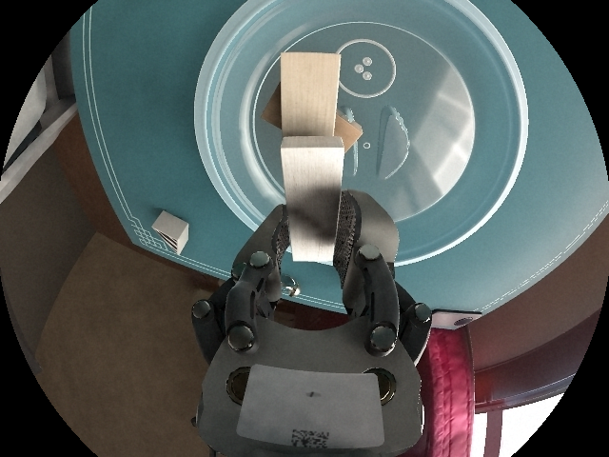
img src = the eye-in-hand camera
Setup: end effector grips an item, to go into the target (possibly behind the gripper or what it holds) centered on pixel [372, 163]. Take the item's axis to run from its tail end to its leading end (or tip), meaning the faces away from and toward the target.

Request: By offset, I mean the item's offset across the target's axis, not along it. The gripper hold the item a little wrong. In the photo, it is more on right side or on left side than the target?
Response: Left side
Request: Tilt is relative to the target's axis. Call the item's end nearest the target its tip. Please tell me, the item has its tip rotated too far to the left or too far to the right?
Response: Too far to the left.
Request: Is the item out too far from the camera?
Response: Yes
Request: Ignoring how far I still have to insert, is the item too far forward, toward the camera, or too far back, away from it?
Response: It's too far back.
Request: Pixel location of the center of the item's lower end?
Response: [312, 202]
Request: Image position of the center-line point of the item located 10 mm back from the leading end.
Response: [312, 213]
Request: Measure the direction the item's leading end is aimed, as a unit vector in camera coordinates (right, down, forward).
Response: [0.03, -0.73, 0.68]
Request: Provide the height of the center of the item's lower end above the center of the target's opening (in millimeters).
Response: 9.7
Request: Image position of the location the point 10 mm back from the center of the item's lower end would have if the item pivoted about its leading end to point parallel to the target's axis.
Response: [310, 213]
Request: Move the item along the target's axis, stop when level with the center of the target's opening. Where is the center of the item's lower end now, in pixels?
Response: [314, 193]
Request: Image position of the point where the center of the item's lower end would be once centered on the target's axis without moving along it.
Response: [373, 172]
